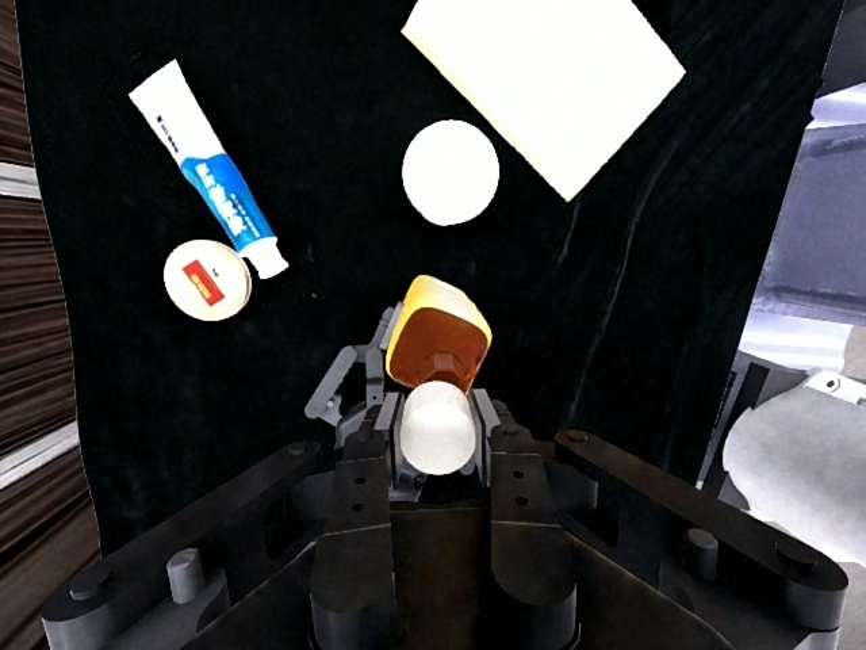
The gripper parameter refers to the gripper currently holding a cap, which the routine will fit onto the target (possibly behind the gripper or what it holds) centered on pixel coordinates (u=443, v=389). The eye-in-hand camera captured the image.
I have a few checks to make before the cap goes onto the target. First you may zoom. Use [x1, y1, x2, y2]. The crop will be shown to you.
[350, 360, 490, 500]
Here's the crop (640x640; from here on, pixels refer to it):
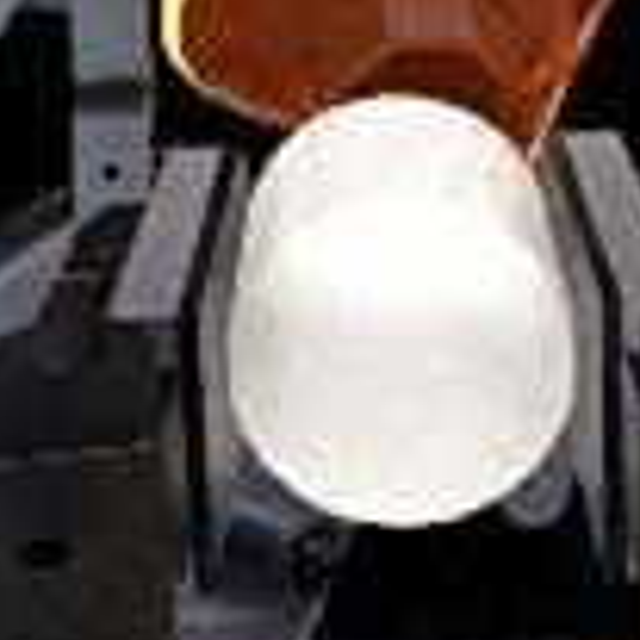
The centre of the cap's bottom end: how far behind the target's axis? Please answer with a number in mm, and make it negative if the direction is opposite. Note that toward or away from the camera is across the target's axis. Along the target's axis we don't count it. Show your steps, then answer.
Leading end at (396, 240), target at (427, 136)
Gap along the axis ≈ 14.8 mm
Pushed straight on, it lands at (391, 173)
Its miss has a component of 33.7 px away from the viewer
Scale that way ≈ 8.85 px/mm
Offset = 33.7 / 8.85 = 3.8 mm
Answer: +3.8
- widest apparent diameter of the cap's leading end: 303 px
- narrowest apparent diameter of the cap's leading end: 284 px
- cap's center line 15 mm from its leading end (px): (400, 311)
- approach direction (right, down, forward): [-0.02, -0.24, 0.97]
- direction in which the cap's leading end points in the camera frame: [-0.01, -0.17, 0.99]
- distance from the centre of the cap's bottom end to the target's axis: 5.6 mm
